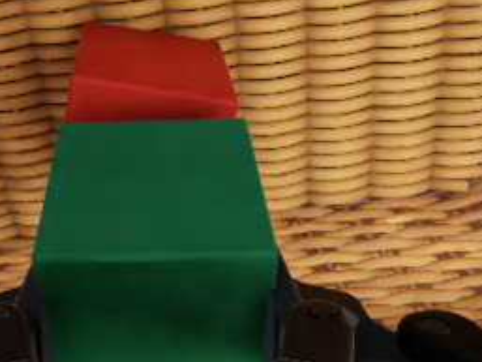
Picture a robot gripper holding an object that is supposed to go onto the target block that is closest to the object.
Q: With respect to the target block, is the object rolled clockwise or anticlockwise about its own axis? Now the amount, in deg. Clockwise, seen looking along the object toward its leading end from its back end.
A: 12 degrees anticlockwise
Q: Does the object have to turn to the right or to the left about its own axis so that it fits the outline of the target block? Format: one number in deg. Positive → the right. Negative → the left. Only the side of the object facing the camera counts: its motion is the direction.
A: 12
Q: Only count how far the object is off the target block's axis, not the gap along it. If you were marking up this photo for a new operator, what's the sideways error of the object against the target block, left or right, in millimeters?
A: Right, 3.7 mm
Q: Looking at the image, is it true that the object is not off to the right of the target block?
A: No
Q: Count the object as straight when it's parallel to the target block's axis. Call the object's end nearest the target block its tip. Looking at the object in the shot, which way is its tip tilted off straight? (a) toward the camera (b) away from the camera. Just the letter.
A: a
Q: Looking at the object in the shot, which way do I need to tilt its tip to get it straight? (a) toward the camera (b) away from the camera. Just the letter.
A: b
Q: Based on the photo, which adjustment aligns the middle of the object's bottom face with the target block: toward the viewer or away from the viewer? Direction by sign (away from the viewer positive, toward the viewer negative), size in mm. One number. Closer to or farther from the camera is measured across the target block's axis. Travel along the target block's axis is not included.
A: -2.4
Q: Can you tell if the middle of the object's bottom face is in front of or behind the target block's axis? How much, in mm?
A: 2.4 mm behind
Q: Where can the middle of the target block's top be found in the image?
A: (141, 161)
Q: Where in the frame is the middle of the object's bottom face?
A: (155, 188)
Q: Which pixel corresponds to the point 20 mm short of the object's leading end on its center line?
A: (155, 238)
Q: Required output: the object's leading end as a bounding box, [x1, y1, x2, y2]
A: [59, 115, 246, 250]
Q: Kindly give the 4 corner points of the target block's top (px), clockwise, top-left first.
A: (69, 75), (241, 101), (204, 236), (52, 216)
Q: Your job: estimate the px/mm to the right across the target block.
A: 3.3
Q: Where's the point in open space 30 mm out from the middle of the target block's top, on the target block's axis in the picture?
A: (142, 223)
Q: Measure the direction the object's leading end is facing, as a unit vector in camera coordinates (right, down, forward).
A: [0.02, -0.54, 0.84]
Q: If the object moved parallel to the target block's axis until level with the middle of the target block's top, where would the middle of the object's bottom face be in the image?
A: (154, 168)
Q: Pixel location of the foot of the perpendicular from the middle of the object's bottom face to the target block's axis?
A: (142, 182)
